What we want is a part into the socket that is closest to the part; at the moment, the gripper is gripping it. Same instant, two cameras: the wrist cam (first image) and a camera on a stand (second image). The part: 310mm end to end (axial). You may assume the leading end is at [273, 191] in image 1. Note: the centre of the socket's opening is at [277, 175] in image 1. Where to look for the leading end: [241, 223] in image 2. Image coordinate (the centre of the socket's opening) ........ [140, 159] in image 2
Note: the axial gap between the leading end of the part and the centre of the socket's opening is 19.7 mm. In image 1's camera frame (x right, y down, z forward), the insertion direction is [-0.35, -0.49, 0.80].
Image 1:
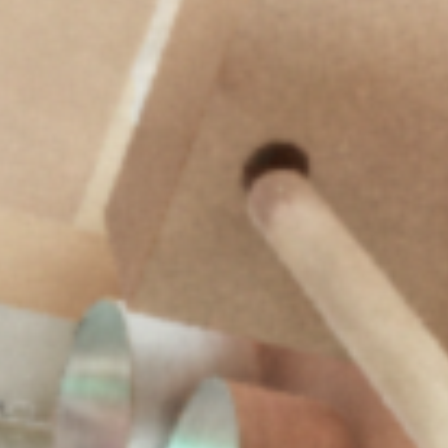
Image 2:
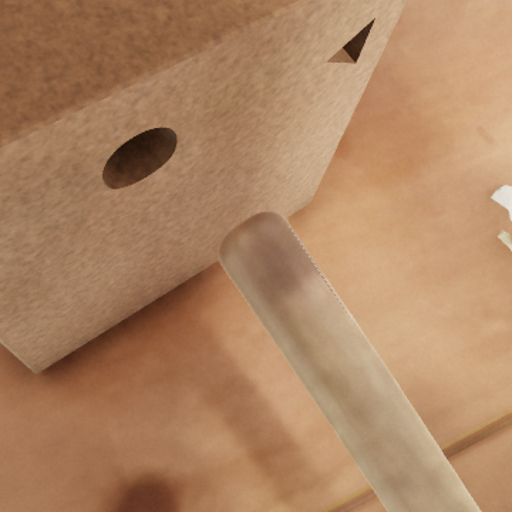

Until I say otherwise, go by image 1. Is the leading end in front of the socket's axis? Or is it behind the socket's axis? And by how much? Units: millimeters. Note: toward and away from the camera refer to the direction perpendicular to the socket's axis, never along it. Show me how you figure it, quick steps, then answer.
Image 1: leading end at [273, 191], socket at [277, 175]
Image 2: leading end at [241, 223], socket at [140, 159]
Let g be the gap along the axis, d the offset away from image 1's camera, and s the offset to the right in image 1
s ≈ -1.9 mm
In image 1 it looks 2.4 mm out along the axis: 0.45 g + 0.89 d + 0.01 s = 2.4
In image 2 it looks 15.1 mm out along the axis: 0.88 g + 0.19 d + 0.43 s = 15.1
Solving: g = 19.6 mm, d = -7.2 mm
Answer: 7.2 mm in front
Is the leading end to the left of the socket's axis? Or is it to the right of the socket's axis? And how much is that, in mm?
1.9 mm left
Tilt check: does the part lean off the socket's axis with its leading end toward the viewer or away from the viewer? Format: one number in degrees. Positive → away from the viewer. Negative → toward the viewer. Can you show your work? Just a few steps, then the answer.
Leading end at [273, 191]
50 mm back along its center line: [387, 342]
If it were straight, that would be at [333, 332]
The difference has a component of 32.4 px away from the viewer
At about 5.48 px/mm, that's 32.4 / 5.48 = 5.9 mm
Its tail end leans asin(5.9 / 50) = 7° that way, so its leading end points toward the viewer
Answer: -7
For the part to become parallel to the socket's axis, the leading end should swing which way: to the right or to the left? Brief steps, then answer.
Leading end at [273, 191]
50 mm back along its center line: [387, 342]
If it were straight, that would be at [333, 332]
The difference has a component of 45.7 px to the right
At about 6.59 px/mm, that's 45.7 / 6.59 = 6.9 mm
Its tail end leans asin(6.9 / 50) = 8° that way, so its leading end points to the left
Answer: right
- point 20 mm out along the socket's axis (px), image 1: [297, 222]
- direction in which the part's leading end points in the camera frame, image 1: [-0.50, -0.52, 0.69]
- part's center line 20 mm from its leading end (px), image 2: [318, 337]
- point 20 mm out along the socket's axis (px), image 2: [215, 257]
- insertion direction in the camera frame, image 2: [-0.60, -0.79, 0.12]
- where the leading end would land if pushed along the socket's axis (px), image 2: [163, 123]
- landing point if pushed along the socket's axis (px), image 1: [253, 146]
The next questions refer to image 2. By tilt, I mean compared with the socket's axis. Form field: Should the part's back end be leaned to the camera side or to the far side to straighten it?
The back end should be leaned 10° to the camera side.
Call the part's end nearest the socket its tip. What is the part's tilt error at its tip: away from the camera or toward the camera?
The tip is off by 10° toward the camera.
